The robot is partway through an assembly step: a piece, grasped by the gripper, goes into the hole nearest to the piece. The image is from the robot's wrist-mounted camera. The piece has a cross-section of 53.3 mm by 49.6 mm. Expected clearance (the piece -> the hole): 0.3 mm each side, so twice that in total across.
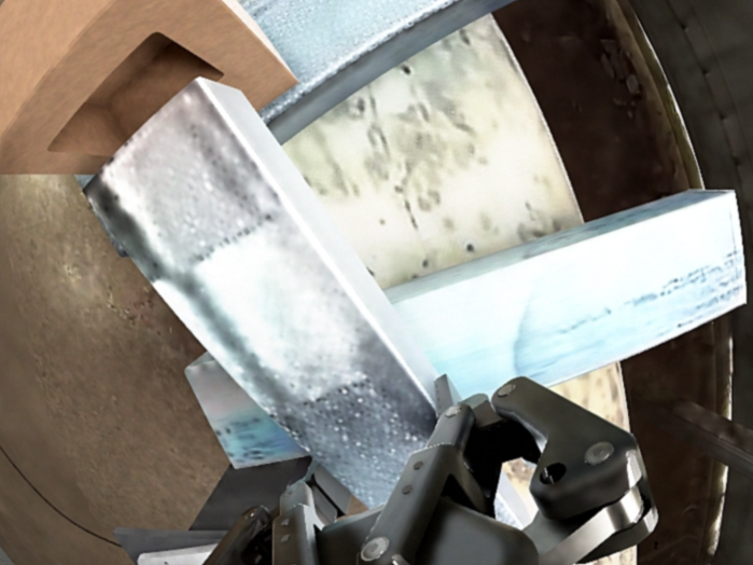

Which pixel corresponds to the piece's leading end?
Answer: (165, 133)
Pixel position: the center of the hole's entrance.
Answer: (139, 105)
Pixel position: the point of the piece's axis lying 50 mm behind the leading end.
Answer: (247, 243)
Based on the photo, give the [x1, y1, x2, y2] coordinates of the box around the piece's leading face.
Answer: [79, 76, 242, 192]
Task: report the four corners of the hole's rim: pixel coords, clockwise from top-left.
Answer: (155, 29), (225, 74), (131, 158), (44, 151)
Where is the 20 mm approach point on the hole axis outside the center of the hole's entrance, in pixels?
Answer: (162, 147)
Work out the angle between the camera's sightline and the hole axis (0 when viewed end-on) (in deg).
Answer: 58°
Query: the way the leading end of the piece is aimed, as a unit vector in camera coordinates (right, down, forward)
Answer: [-0.55, -0.76, -0.36]
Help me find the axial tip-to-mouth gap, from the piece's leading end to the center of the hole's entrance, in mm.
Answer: 14.5 mm
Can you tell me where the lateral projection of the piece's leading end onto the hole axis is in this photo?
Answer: (155, 135)
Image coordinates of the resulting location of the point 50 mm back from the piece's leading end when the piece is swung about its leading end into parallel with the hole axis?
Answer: (236, 250)
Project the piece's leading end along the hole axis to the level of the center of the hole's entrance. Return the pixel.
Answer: (149, 104)
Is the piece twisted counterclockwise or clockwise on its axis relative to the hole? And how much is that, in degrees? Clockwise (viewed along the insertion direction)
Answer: clockwise, 1°
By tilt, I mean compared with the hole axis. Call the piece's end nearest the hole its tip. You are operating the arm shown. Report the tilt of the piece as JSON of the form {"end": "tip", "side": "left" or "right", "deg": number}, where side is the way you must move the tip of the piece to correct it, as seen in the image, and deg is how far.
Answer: {"end": "tip", "side": "right", "deg": 5}
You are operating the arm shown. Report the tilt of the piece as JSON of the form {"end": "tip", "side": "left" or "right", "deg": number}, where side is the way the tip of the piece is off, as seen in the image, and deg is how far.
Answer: {"end": "tip", "side": "left", "deg": 5}
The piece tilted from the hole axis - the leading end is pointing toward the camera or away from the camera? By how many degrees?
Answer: toward, 12°
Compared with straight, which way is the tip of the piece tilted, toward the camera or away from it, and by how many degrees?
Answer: Toward the camera, 12°
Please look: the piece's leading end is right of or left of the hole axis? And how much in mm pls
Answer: right, 3.4 mm
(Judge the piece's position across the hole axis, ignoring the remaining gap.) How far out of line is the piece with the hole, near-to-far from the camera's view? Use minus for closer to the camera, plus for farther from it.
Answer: +3.0 mm
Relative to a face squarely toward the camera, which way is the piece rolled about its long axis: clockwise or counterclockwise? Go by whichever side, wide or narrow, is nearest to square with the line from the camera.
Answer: counterclockwise
